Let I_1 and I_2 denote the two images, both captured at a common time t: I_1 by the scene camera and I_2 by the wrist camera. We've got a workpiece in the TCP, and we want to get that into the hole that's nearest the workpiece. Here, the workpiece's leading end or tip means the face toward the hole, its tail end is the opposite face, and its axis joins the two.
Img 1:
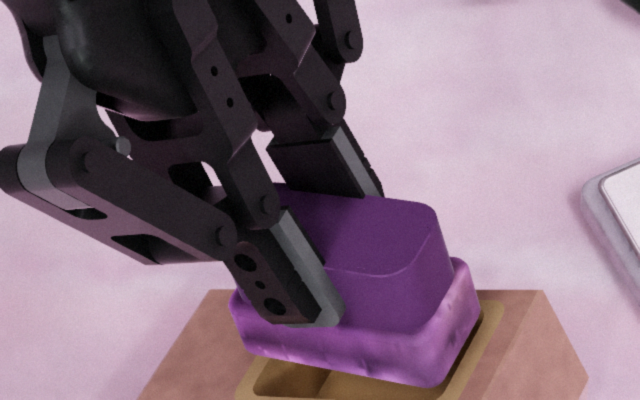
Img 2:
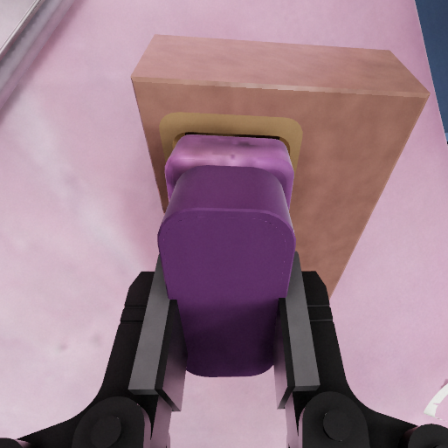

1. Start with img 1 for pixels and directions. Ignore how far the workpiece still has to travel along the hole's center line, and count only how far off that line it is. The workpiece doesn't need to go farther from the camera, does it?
Yes, it does.

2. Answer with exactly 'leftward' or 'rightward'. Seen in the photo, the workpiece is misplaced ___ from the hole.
rightward

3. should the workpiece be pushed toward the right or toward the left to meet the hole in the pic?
toward the left

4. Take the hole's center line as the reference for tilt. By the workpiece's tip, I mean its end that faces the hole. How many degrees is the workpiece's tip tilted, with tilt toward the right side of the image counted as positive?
-8°

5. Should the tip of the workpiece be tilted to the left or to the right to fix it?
The tip should be tilted to the right.

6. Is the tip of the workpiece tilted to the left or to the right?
The tip is tilted to the left.

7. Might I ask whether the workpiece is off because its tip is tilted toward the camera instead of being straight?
No
